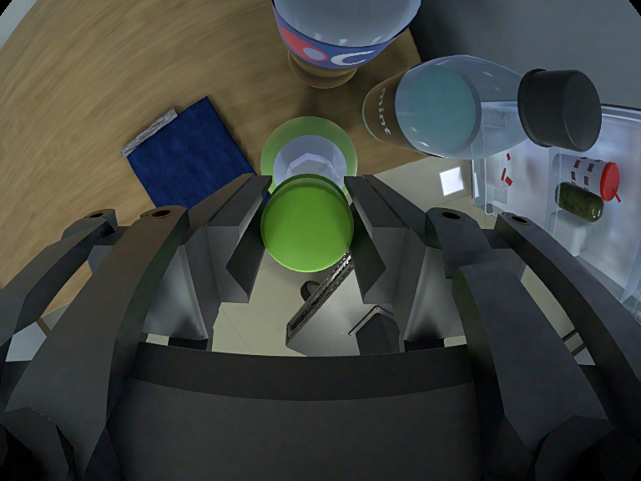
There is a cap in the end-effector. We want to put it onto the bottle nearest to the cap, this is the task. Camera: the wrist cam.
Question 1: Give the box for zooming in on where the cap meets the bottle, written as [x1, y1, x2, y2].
[240, 120, 420, 300]
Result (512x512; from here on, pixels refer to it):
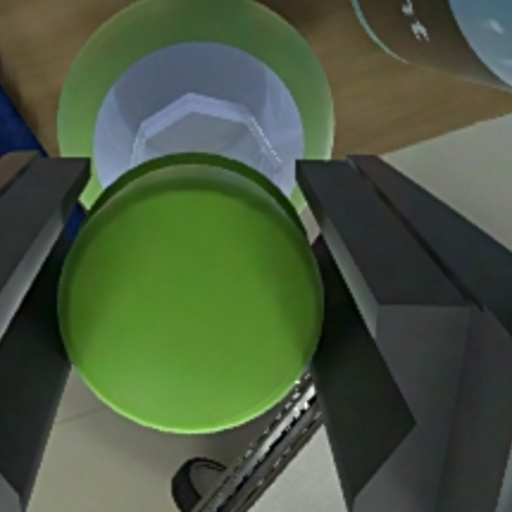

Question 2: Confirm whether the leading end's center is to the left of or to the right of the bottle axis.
left

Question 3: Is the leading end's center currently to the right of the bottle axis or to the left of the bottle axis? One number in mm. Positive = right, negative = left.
-2

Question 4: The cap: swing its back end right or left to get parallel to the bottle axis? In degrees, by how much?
right, 1°

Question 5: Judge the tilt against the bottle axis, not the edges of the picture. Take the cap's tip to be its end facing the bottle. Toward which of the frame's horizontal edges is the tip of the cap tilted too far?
Toward the bottom edge

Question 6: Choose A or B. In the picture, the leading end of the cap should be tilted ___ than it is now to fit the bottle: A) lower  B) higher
B

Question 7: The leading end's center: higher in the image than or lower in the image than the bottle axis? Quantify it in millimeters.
lower, 7 mm

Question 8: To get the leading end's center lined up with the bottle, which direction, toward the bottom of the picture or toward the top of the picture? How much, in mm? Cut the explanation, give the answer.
up, 7 mm

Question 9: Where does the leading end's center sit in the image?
(192, 271)

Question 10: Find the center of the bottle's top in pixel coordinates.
(204, 182)

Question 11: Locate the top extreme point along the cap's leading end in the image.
(191, 151)

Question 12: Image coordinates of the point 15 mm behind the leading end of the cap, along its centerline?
(191, 297)

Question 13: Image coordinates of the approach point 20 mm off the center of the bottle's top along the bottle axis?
(208, 212)

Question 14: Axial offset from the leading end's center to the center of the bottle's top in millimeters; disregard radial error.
Can't tell exactly when looking along the axis: roughly 13 to 27 mm. A side view would help.

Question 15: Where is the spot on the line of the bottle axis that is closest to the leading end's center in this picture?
(209, 220)

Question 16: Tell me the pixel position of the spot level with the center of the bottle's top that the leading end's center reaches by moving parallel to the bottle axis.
(190, 225)
